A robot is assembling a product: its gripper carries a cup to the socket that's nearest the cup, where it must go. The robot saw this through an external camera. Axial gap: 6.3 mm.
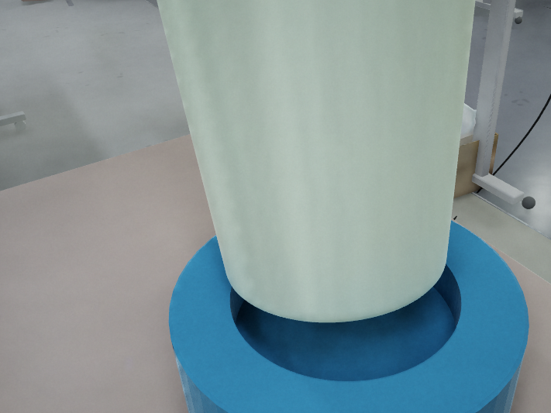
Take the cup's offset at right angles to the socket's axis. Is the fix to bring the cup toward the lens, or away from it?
Toward the lens, 6.8 mm.
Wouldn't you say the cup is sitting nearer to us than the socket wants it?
No
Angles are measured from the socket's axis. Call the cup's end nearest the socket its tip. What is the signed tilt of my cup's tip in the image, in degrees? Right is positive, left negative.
3°
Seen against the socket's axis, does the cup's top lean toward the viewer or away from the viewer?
away
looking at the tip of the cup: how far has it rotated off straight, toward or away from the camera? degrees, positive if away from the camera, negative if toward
-8°
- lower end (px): x=334, y=259
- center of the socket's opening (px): x=343, y=289
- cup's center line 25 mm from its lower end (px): x=328, y=185
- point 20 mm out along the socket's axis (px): x=343, y=237
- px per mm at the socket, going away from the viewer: 2.2
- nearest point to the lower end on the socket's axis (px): x=343, y=273
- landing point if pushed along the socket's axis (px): x=335, y=275
